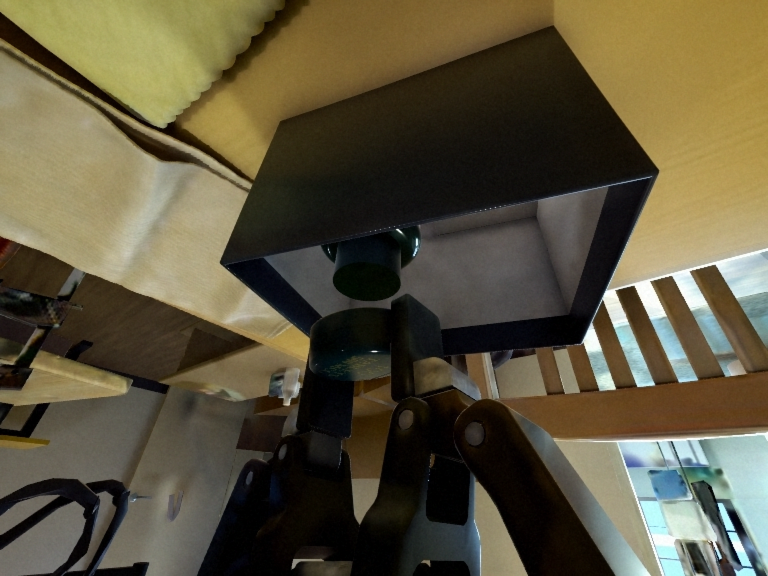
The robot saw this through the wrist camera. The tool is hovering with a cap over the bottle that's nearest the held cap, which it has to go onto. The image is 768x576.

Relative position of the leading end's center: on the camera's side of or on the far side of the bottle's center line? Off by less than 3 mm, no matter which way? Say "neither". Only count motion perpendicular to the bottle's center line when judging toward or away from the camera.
camera's side
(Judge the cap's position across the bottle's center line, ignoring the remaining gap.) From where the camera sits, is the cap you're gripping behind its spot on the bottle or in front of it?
In front
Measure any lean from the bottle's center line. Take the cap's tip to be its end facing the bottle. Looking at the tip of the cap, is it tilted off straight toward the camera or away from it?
Toward
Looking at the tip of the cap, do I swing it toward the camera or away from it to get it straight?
Away
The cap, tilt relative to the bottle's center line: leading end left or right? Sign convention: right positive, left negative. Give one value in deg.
-9
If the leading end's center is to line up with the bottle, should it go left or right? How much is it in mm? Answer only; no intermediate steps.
right, 0.7 mm
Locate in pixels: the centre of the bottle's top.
[366, 283]
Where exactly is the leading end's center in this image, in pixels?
[361, 328]
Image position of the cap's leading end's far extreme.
[359, 346]
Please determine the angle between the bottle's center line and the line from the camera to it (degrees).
55°
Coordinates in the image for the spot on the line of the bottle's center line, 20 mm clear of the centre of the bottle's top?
[363, 322]
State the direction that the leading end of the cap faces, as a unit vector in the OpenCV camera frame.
[-0.11, -0.86, 0.49]
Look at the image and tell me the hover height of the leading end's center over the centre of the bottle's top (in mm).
25.4 mm
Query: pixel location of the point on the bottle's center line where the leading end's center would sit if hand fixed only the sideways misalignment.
[362, 334]
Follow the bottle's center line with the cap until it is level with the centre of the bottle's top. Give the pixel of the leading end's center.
[365, 276]
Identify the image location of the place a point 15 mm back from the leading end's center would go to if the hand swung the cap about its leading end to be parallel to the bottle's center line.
[358, 365]
